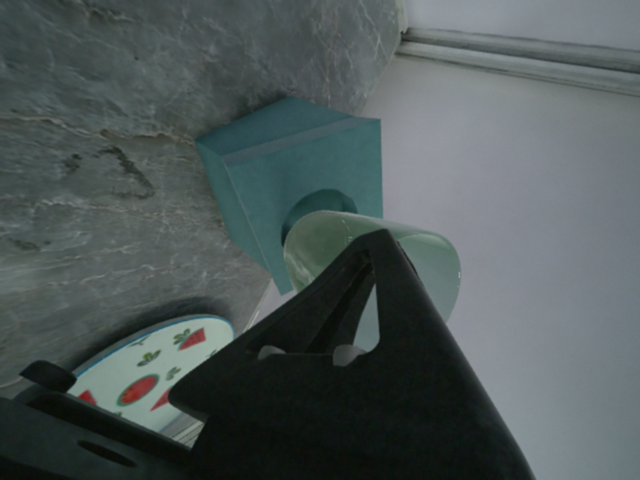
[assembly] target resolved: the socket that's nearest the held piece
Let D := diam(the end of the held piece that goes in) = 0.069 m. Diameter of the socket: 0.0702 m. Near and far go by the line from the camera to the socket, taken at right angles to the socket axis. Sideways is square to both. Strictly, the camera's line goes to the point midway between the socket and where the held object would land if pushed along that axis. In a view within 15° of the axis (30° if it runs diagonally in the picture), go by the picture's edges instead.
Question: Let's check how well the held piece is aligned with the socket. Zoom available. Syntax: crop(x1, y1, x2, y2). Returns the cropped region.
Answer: crop(240, 140, 480, 380)
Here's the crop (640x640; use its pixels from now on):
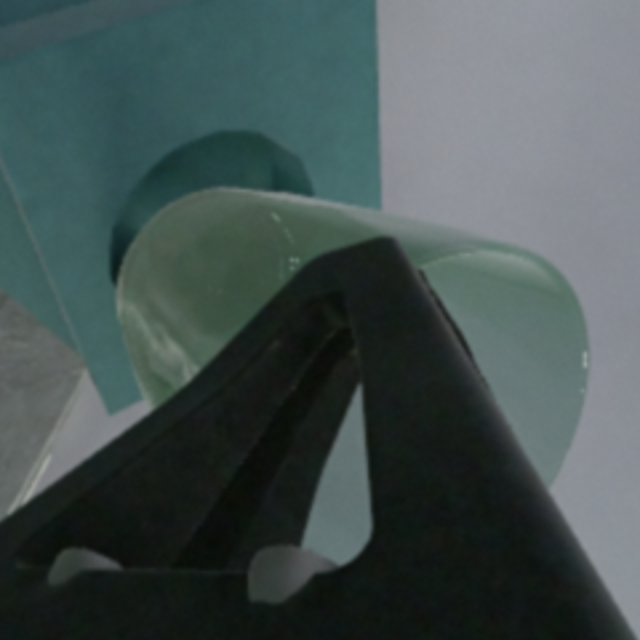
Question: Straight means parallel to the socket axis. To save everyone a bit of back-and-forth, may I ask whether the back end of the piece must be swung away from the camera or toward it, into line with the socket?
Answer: Away
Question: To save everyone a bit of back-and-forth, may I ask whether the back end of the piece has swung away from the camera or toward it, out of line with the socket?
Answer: Toward
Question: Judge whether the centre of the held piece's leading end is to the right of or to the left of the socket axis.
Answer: left
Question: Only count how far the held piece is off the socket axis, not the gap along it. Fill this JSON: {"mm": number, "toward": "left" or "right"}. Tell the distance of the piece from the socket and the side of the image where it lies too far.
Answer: {"mm": 10.8, "toward": "left"}
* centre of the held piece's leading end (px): (210, 283)
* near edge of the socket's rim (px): (150, 166)
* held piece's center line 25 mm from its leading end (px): (249, 316)
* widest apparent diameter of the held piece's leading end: 196 px
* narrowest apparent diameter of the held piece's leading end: 164 px
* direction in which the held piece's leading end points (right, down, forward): [-0.42, -0.33, 0.84]
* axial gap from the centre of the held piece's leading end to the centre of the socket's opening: 7.0 mm
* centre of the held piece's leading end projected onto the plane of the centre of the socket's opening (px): (200, 272)
